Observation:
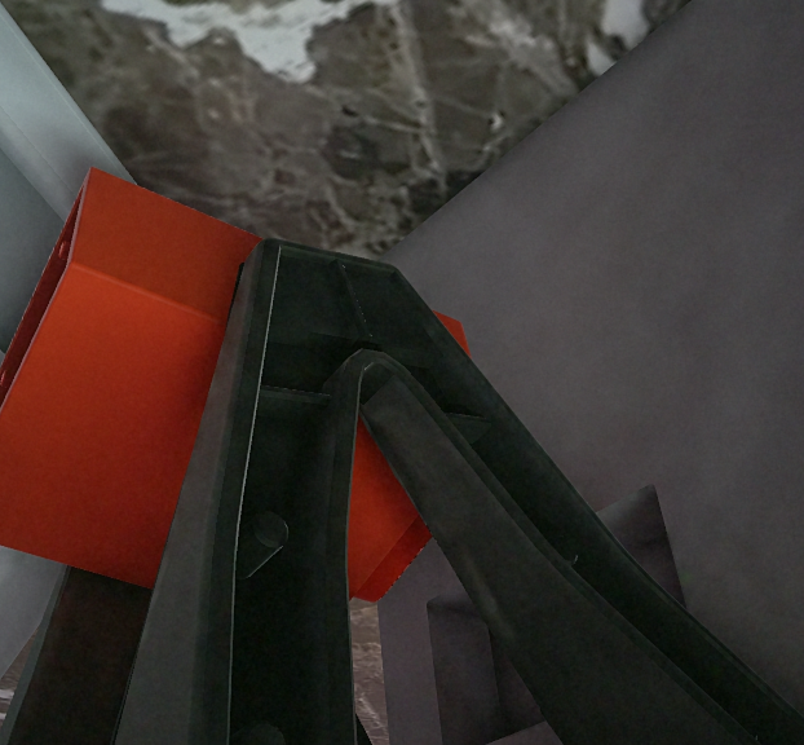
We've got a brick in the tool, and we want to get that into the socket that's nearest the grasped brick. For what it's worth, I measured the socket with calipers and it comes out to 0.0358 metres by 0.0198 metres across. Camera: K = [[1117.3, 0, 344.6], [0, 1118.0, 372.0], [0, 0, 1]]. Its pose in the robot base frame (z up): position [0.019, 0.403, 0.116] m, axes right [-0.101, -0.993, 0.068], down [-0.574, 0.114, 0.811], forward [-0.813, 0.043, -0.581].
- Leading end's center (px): (429, 496)
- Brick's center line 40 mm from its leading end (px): (49, 363)
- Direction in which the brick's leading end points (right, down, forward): [0.87, 0.34, 0.35]
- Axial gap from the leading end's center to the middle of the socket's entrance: 21.6 mm
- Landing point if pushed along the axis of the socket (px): (569, 548)
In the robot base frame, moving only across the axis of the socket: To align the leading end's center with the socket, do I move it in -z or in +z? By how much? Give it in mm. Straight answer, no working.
+z, 7.4 mm
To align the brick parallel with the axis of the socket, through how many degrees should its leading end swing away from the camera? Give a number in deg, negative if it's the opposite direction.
12.9
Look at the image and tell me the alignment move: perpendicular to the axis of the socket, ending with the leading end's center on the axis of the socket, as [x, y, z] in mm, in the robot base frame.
[-3.8, 3.8, 7.4]
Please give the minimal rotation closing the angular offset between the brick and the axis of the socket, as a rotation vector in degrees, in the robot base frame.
[5, -5, -11]
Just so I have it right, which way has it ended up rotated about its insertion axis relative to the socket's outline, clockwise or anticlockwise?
Anticlockwise
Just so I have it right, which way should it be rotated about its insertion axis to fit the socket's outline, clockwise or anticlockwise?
Clockwise
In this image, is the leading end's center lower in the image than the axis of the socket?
No
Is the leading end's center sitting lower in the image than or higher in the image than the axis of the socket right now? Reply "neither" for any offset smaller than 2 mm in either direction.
Higher
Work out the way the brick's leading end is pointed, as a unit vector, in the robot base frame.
[-0.57, -0.81, 0.13]
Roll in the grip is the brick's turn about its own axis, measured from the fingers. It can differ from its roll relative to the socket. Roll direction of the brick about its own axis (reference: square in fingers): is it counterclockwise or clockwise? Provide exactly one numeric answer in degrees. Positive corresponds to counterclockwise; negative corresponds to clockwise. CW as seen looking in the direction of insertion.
13.8
